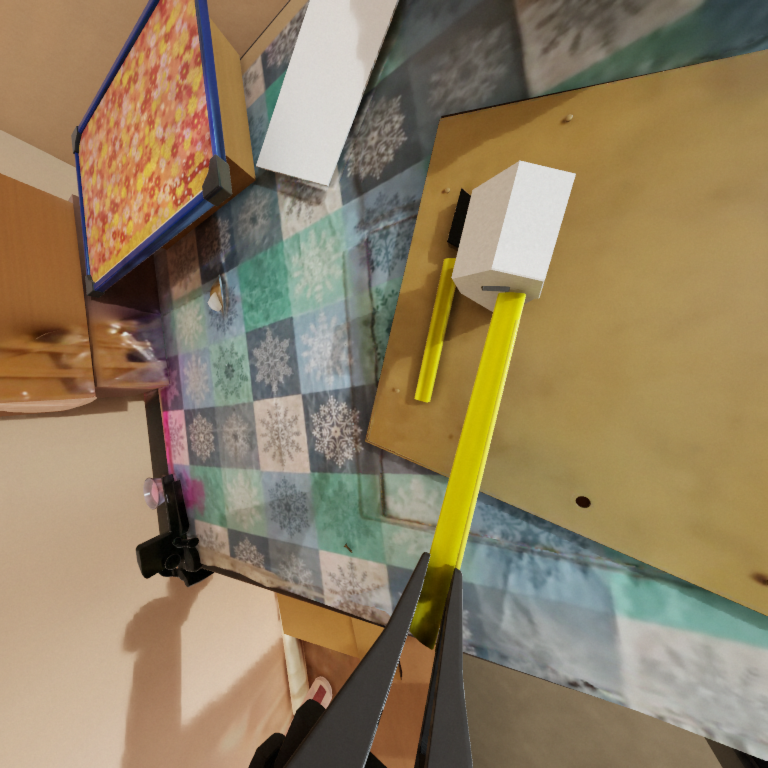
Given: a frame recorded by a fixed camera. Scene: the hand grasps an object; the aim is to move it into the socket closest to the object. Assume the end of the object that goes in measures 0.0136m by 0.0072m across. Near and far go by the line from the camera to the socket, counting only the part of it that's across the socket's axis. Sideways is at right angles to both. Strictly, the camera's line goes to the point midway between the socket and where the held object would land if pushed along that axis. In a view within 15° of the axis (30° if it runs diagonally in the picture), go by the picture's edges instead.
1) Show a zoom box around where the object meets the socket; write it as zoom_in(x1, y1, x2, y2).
zoom_in(460, 260, 580, 380)
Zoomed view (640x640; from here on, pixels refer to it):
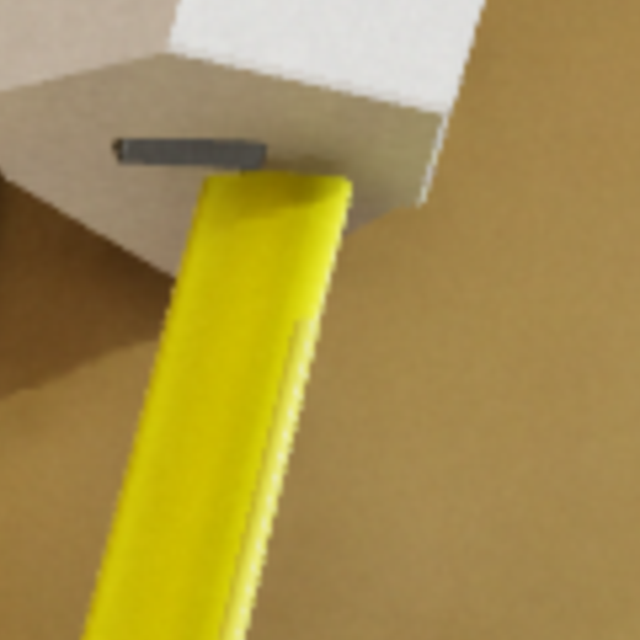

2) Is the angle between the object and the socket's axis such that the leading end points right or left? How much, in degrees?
Left, 1 degree

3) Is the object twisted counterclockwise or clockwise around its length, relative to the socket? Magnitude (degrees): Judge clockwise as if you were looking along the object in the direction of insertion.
0 degrees

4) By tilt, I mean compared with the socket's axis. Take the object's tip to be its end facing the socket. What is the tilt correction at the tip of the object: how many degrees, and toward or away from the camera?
10° toward the camera

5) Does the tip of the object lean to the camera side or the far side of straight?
It leans to the far side, by 10°.

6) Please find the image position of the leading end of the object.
(274, 189)

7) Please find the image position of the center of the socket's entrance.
(188, 153)

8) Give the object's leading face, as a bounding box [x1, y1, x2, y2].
[202, 170, 351, 208]

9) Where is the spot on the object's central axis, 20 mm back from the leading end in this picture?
(224, 383)

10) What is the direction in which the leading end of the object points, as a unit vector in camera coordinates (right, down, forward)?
[0.26, -0.96, 0.03]

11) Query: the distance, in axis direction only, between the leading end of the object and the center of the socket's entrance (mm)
2.6 mm

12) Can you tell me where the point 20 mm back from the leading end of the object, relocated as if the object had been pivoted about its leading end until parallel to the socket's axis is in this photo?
(218, 391)

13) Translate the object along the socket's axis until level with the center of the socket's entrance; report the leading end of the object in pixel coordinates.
(282, 161)
